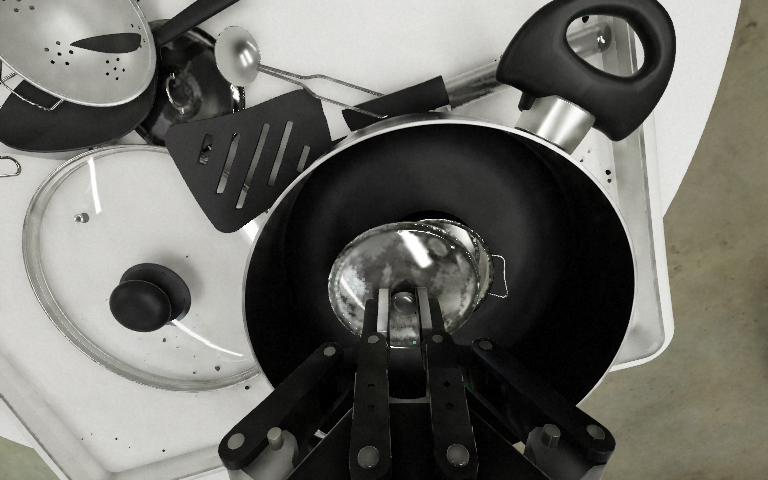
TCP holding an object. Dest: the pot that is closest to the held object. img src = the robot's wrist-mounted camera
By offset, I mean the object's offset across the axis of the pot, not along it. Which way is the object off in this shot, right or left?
It's off to the left.
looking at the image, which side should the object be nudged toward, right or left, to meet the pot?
right
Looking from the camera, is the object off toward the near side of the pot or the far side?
Near side
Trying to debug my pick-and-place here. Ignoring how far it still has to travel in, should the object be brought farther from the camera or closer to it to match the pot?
Farther
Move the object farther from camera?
Yes
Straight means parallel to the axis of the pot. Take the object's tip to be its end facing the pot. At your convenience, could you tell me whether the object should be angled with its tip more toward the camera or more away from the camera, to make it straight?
Away
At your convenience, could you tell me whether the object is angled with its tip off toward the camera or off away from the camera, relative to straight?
Toward
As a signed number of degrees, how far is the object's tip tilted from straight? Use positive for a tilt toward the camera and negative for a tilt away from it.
+6°
